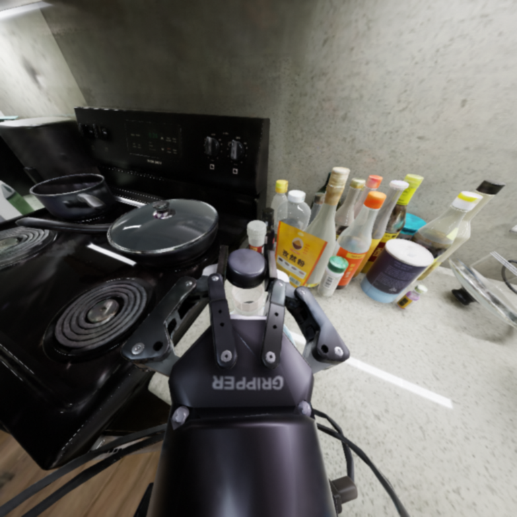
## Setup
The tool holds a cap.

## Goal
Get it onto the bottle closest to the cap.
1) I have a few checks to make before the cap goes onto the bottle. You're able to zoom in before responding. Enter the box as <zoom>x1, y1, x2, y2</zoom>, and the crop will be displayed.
<zoom>200, 220, 300, 320</zoom>
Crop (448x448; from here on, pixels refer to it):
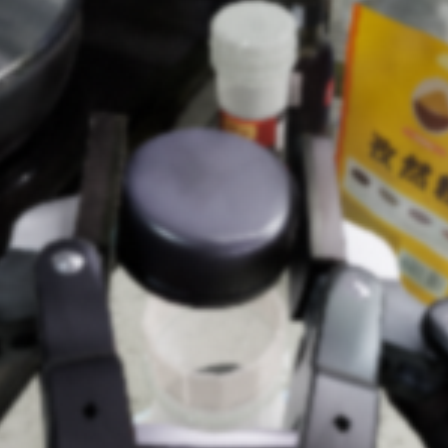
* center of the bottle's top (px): (215, 316)
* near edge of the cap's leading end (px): (204, 311)
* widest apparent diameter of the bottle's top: 143 px
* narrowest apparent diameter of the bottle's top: 117 px
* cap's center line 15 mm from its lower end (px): (211, 190)
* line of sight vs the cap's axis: 43°
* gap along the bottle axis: 23.9 mm
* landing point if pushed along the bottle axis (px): (205, 302)

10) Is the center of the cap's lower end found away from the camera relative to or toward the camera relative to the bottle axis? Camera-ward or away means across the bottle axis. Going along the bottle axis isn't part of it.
away

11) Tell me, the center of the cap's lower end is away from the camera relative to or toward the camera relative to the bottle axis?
away

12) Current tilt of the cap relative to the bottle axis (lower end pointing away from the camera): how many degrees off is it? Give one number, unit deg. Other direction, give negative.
-1

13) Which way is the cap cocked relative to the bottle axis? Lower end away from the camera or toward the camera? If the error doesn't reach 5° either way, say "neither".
neither

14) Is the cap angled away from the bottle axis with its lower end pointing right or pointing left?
left
